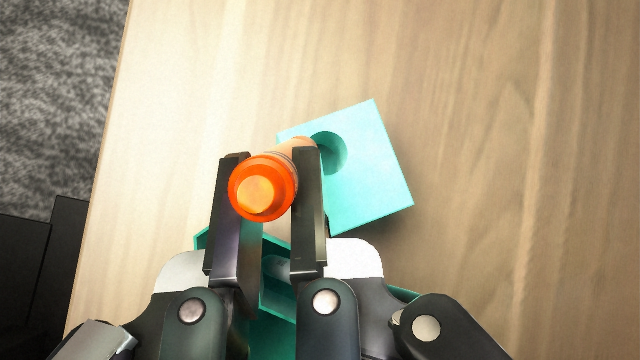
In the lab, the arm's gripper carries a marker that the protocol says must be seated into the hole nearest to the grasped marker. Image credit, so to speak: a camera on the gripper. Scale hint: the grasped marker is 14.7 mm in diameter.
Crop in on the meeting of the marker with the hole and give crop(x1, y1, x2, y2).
crop(230, 70, 390, 230)
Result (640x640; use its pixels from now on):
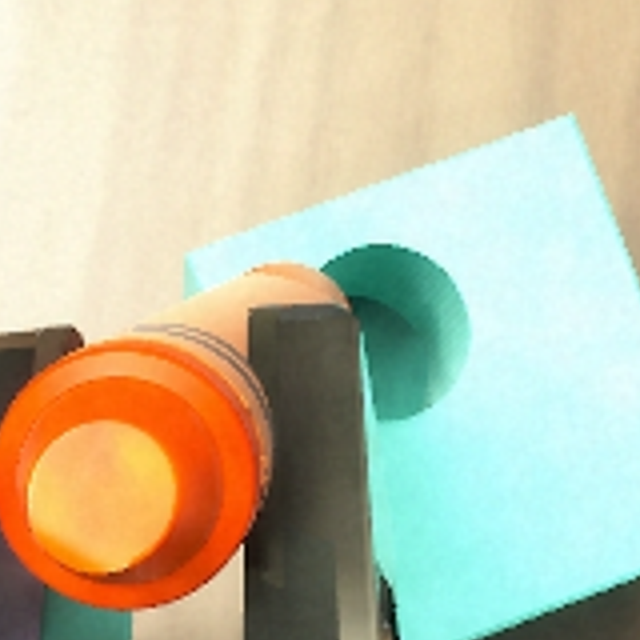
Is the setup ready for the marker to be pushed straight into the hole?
No. Tilt the marker's rear end 8° to the right and 12° toward the top of the picture, pivoting on its leading end. Shift the marker 10.6 mm to the right. Then push it straight in.
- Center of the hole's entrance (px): x=382, y=332
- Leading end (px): x=285, y=330
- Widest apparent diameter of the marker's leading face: 138 px
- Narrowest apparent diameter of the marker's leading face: 136 px
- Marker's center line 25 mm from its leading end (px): x=263, y=349
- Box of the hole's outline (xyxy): [293, 244, 470, 421]
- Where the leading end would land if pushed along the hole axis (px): x=283, y=335
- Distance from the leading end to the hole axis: 10.6 mm
